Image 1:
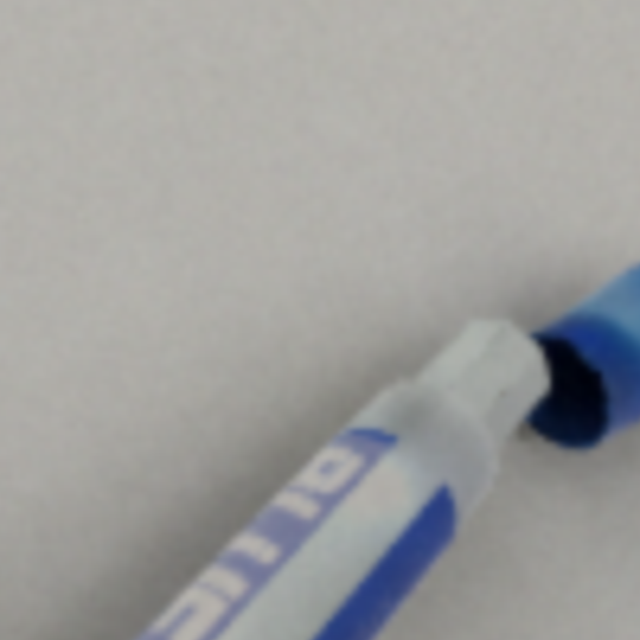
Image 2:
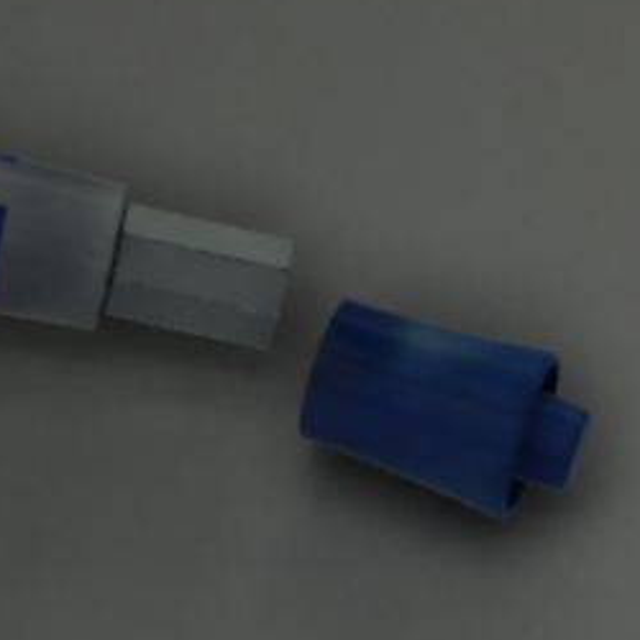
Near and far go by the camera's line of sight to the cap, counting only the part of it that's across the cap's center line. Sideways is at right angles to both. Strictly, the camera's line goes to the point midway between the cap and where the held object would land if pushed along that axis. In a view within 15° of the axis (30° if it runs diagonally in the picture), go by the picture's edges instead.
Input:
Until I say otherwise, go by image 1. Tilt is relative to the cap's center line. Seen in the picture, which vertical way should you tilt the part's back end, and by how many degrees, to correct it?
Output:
Up, 12°
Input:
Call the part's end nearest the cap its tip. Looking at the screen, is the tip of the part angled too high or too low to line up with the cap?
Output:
Too high
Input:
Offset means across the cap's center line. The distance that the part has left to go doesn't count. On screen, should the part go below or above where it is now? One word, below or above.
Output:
below
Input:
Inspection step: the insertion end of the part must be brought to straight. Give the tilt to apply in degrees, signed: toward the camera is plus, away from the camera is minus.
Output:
9°
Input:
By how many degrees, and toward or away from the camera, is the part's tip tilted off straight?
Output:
9 degrees, away from the camera.
